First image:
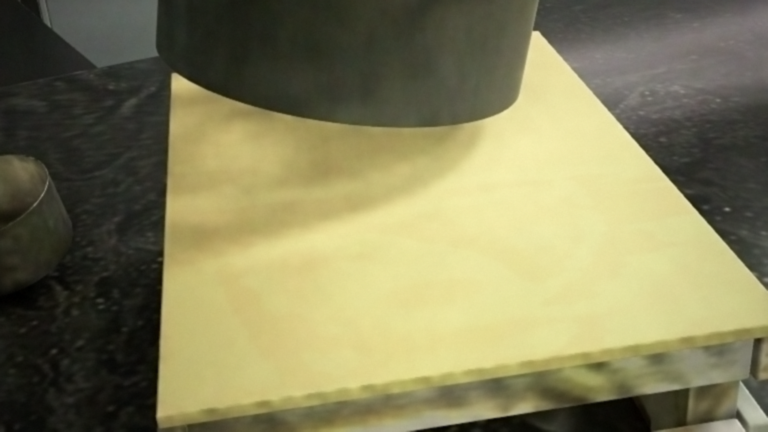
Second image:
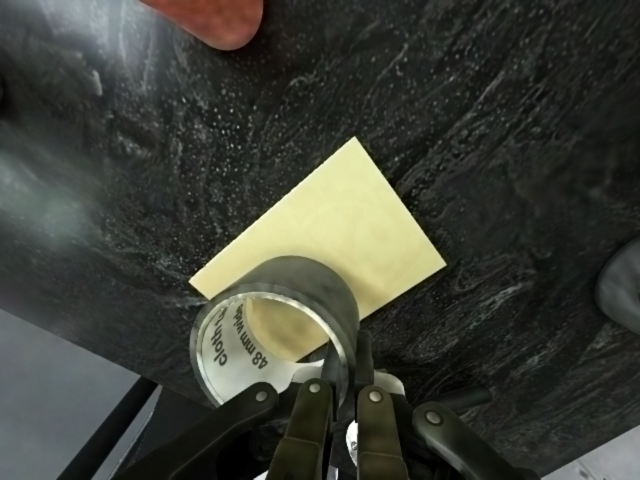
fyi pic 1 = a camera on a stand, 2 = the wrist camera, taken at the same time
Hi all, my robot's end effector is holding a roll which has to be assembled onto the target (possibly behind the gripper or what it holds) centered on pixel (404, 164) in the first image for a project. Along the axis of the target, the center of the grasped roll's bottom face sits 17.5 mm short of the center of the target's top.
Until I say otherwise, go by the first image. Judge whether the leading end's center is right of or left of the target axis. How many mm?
Left, 13.1 mm
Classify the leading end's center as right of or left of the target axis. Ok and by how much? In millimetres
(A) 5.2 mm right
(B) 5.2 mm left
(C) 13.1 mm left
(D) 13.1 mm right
C
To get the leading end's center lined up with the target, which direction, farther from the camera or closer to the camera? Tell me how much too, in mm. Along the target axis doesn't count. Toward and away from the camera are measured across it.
Closer, 24.0 mm
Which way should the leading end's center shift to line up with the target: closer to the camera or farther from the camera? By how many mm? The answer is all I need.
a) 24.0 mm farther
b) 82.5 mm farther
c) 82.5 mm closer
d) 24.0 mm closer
d
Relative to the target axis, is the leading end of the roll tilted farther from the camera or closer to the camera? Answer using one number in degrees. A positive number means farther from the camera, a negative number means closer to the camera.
-4
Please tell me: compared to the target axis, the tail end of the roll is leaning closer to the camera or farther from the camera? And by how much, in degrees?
Farther, 4°
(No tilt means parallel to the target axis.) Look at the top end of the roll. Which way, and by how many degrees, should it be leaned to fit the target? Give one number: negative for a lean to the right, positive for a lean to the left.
+12°
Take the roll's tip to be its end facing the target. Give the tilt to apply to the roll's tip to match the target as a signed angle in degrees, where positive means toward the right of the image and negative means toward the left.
+12°
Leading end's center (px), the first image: (340, 60)
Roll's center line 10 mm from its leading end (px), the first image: (345, 20)
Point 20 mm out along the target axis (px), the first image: (399, 84)
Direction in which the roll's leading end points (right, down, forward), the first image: [-0.14, 0.89, 0.42]
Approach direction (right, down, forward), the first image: [0.07, 0.87, 0.49]
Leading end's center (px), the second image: (295, 316)
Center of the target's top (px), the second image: (314, 273)
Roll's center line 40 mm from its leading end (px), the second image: (274, 355)
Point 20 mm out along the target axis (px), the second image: (313, 288)
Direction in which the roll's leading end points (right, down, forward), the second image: [0.18, -0.20, 0.96]
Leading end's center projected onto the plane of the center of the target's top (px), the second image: (297, 301)
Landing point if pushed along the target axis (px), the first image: (346, 126)
